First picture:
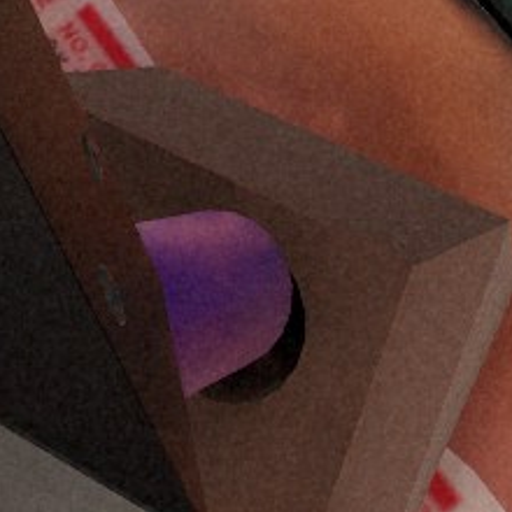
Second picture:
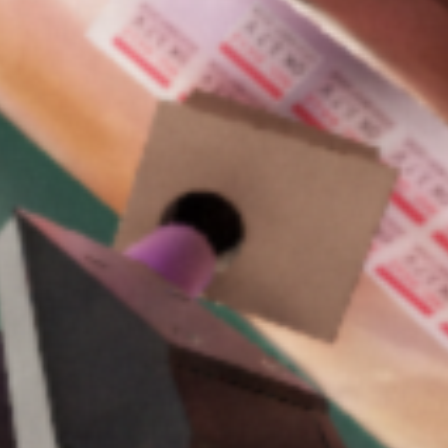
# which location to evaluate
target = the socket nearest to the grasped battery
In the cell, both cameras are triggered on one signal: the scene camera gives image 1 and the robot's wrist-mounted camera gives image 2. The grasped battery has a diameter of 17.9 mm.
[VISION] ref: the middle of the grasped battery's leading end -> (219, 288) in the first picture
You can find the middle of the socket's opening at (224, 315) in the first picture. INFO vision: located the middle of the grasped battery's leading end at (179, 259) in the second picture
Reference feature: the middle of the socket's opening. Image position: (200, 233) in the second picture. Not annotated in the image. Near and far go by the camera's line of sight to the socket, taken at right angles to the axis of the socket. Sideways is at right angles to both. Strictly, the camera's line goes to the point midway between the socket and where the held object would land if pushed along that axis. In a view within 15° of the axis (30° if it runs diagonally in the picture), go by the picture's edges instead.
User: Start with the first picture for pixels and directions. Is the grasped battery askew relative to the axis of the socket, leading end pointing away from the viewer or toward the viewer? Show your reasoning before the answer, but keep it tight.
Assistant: Leading end at (219, 288)
10 mm back along its center line: (186, 299)
If it were straight, that would be at (173, 306)
The difference has a component of 13.5 px toward the viewer
At about 7.8 px/mm, that's 13.5 / 7.8 = 1.7 mm
Its rear end leans asin(1.7 / 10) = 10° that way, so its leading end points away from the viewer
Answer: Away

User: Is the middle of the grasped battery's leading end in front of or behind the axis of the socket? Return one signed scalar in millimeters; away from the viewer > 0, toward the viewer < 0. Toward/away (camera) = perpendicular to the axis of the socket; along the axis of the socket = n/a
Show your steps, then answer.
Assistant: Leading end at (219, 288), socket at (224, 315)
Gap along the axis ≈ 8.7 mm
Pushed straight in, it lands at (255, 274)
Its miss has a component of 43.2 px toward the viewer
Scale that way ≈ 7.08 px/mm
Offset = 43.2 / 7.08 = 6.1 mm
Answer: -6.1
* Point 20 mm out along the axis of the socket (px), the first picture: (134, 353)
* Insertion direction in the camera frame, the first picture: [0.47, -0.04, 0.88]
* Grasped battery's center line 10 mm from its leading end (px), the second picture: (167, 270)
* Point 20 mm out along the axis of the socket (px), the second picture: (191, 244)
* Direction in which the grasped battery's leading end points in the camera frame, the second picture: [0.39, -0.19, 0.90]
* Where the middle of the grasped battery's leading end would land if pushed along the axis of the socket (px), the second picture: (184, 253)
